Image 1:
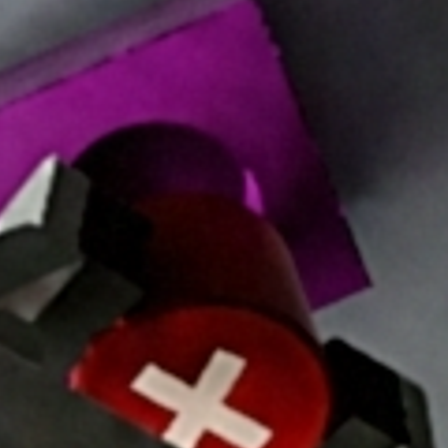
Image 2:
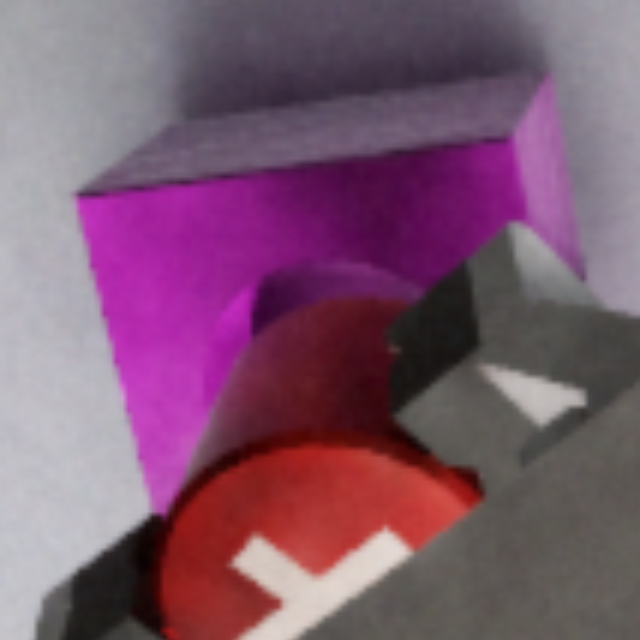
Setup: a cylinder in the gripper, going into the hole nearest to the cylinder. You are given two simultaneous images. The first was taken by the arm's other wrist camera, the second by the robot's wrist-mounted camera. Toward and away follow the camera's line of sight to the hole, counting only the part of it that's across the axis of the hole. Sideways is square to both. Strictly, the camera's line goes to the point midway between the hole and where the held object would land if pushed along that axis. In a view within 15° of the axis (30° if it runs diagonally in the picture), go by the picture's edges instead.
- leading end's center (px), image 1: [185, 290]
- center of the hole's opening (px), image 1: [156, 225]
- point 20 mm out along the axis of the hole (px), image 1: [165, 271]
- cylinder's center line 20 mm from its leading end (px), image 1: [197, 366]
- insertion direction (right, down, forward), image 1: [-0.04, -0.22, 0.98]
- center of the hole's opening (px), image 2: [342, 398]
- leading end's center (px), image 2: [369, 436]
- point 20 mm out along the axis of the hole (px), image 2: [294, 478]
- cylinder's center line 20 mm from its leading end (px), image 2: [347, 536]
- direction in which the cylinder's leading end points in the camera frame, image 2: [0.09, -0.26, 0.96]
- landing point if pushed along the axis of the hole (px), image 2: [396, 386]
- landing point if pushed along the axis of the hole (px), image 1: [178, 259]
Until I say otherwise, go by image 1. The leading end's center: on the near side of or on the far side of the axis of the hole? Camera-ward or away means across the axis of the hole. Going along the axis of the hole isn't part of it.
far side
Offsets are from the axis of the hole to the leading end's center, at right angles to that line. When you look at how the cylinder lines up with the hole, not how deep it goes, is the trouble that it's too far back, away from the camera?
Yes
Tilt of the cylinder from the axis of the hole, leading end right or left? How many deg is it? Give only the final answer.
right, 2°
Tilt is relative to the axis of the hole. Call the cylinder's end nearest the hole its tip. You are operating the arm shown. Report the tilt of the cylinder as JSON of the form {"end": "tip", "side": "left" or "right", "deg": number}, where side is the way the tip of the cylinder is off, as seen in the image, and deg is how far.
{"end": "tip", "side": "right", "deg": 2}
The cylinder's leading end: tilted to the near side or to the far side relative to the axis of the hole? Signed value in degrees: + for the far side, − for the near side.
-7
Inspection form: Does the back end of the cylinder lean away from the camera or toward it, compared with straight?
The back end leans 7° away from the camera.
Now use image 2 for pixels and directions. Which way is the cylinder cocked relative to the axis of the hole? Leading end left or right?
left
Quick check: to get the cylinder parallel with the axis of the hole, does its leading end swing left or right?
right
